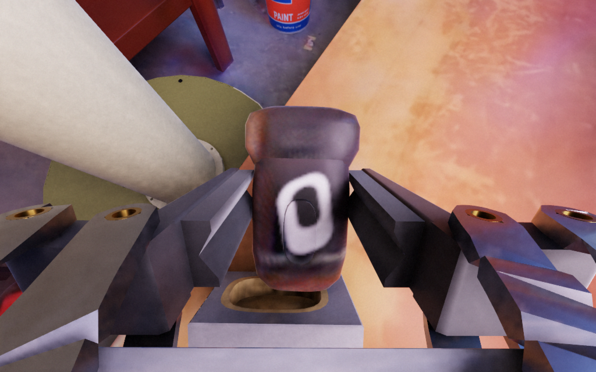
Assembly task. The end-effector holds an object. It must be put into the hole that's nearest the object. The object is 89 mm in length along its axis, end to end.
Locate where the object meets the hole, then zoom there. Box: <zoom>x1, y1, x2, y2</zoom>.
<zoom>140, 62, 450, 372</zoom>
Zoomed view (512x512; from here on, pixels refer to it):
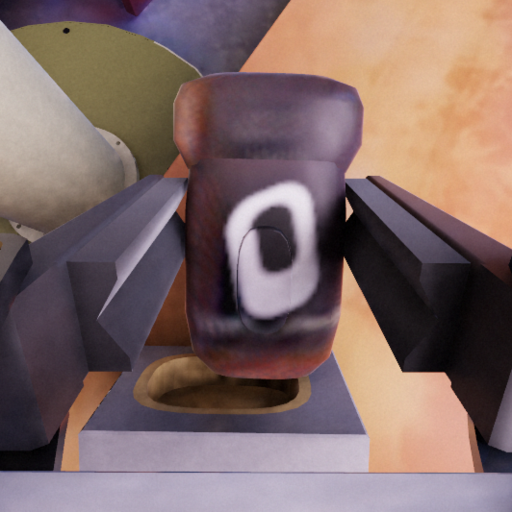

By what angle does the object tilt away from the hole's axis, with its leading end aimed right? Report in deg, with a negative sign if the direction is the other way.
0

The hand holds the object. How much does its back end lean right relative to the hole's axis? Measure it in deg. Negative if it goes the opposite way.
0

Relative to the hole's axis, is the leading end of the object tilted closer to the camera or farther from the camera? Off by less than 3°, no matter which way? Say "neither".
neither

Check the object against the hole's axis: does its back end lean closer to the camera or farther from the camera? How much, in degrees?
closer, 1°

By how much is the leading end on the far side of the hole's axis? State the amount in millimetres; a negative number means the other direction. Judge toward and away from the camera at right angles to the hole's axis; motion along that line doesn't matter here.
+6

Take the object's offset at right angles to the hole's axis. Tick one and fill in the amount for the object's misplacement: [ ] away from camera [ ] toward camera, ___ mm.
Away from camera, 6 mm
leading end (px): [261, 366]
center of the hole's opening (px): [224, 379]
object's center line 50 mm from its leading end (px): [265, 212]
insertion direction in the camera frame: [-0.02, 1.00, 0.08]
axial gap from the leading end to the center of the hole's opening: 0 mm
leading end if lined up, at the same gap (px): [224, 377]
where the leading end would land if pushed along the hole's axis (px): [261, 367]
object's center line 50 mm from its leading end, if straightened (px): [263, 212]
